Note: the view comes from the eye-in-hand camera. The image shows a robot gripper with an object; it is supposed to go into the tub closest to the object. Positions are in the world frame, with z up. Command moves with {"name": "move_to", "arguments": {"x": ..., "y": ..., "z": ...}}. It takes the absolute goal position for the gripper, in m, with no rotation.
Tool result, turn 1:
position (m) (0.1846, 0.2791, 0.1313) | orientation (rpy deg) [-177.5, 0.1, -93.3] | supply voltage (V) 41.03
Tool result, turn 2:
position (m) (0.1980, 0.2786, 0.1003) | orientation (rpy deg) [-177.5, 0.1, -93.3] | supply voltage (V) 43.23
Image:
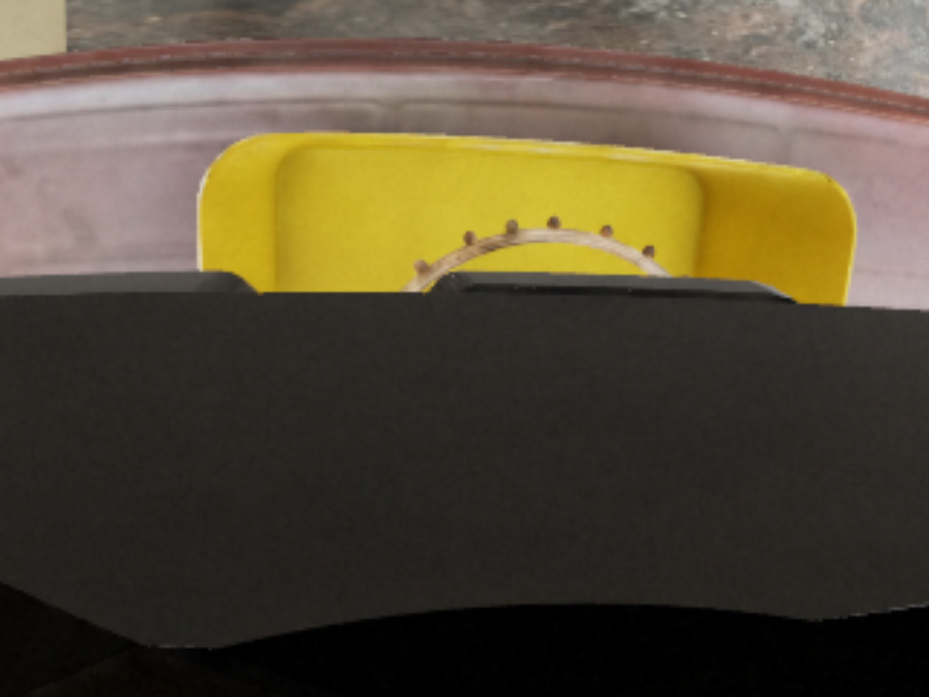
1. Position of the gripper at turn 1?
(0.1846, 0.2791, 0.1313)
